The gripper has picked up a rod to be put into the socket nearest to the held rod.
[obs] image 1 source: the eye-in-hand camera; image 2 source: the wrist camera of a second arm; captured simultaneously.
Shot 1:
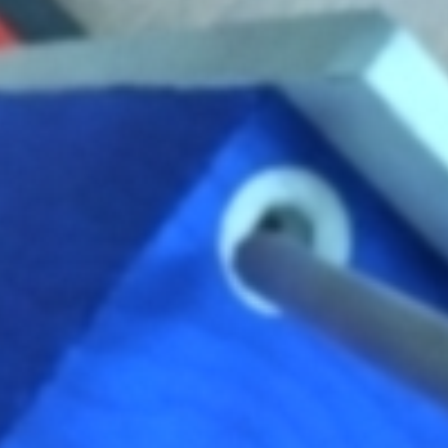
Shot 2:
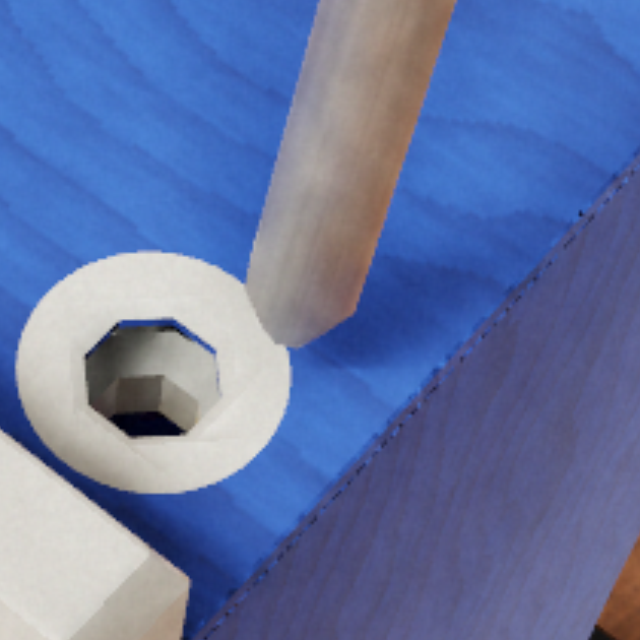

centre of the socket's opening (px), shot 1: (286,241)
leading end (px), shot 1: (243,251)
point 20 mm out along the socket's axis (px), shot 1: (371,254)
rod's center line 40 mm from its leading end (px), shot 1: (401,339)
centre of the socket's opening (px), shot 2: (152,370)
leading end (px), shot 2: (288,329)
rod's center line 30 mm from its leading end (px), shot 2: (380,20)
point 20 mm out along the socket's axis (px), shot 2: (170,218)
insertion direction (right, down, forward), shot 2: [0.06, 0.47, 0.88]
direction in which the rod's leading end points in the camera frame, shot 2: [-0.03, 0.58, 0.82]
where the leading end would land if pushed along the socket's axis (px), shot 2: (281,364)
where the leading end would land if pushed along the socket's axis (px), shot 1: (225,247)
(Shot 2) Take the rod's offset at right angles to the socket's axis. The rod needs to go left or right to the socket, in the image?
Left
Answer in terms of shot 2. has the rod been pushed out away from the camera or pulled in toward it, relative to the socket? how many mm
pushed out away from the camera, 2 mm
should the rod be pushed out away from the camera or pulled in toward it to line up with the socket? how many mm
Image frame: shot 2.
pulled in toward the camera, 2 mm
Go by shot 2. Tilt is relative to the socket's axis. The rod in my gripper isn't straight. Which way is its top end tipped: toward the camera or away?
Away from the camera.
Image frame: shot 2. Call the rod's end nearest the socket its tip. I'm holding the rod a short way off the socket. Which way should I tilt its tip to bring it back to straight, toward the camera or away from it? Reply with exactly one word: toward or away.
away
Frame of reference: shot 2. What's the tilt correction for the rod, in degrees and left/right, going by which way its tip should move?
3° right
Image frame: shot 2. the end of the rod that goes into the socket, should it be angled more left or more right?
right
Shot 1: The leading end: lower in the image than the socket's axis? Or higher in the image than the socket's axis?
lower
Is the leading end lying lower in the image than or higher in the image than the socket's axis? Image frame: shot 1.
lower
